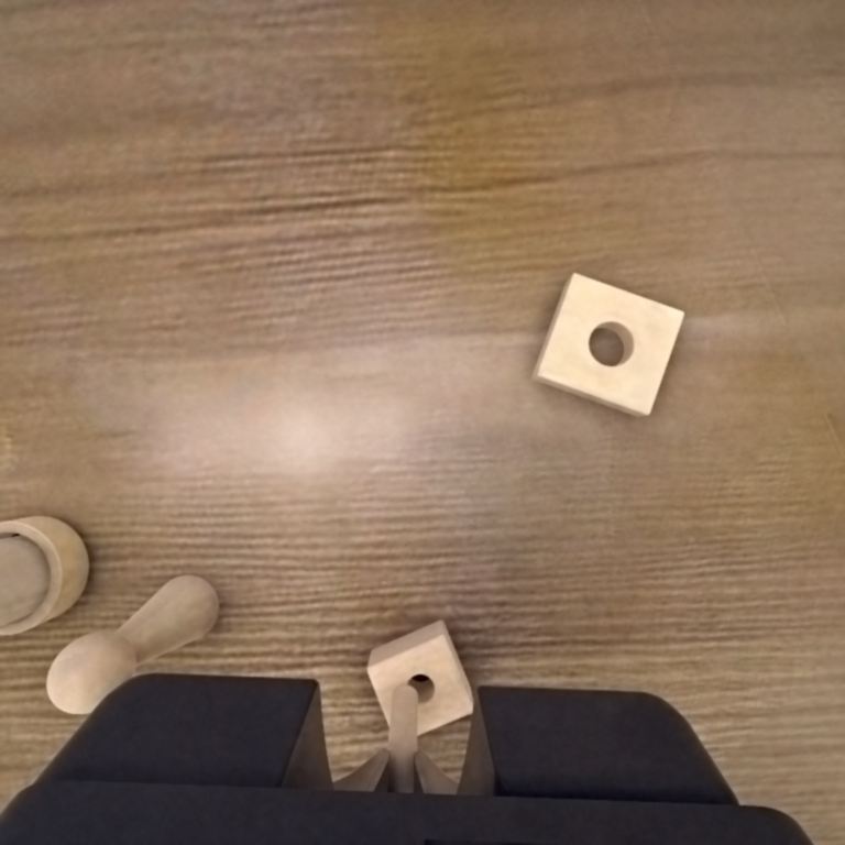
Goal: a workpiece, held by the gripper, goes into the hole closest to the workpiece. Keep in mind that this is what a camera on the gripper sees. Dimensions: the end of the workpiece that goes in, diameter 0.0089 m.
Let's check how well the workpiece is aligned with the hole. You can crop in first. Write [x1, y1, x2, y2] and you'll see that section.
[330, 670, 500, 840]
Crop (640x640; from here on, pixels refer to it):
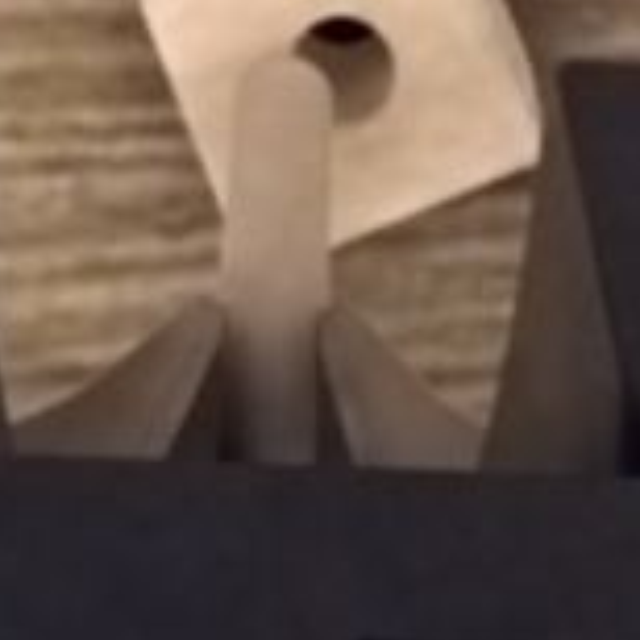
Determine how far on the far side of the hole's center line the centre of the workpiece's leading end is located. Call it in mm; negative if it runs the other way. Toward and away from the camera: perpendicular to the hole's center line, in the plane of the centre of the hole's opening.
-0.9
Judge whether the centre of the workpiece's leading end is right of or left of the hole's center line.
left
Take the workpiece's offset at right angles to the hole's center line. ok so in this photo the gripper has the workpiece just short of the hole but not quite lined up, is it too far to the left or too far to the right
too far to the left
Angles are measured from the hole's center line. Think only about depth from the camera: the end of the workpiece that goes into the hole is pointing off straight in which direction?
Toward the camera
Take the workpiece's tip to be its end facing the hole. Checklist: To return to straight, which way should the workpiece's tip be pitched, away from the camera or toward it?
The tip should be pitched 18° away from the camera.
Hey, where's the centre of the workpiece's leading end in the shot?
[283, 92]
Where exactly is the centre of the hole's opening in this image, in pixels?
[341, 73]
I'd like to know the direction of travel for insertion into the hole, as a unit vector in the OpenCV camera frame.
[0.00, 0.06, 1.00]
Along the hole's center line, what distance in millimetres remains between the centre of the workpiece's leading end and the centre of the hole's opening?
5.4 mm
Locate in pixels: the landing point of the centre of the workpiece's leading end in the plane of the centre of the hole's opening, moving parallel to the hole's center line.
[285, 61]
